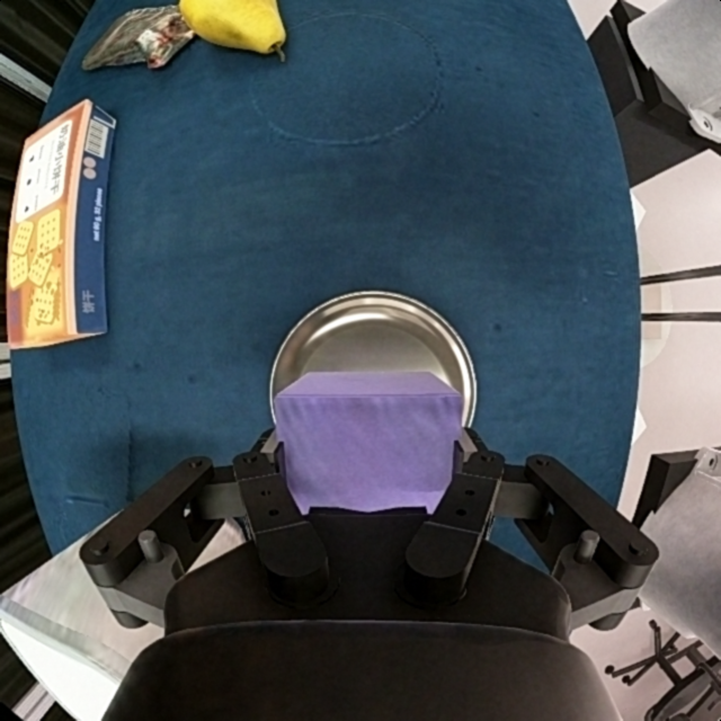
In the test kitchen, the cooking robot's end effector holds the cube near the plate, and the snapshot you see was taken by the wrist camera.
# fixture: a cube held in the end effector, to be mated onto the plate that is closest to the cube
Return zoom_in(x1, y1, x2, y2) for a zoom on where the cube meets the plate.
zoom_in(210, 210, 620, 620)
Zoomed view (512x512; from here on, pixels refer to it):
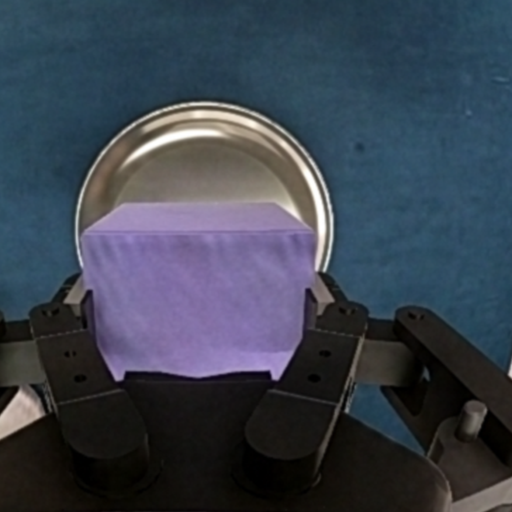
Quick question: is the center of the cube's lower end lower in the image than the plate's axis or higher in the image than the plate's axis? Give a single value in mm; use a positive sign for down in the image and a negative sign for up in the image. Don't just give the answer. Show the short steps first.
Leading end at (200, 280), plate at (204, 241)
Gap along the axis ≈ 20.5 mm
Pushed straight on, it lands at (200, 268)
Its miss has a component of 27.9 px down in the image
Scale that way ≈ 1.94 px/mm
Offset = 27.9 / 1.94 = 14.4 mm
Answer: +14.4
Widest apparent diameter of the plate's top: 216 px
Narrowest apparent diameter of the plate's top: 209 px
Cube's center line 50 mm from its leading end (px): (200, 322)
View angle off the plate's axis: 12 deg
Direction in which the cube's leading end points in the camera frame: [0.02, -0.09, 1.00]
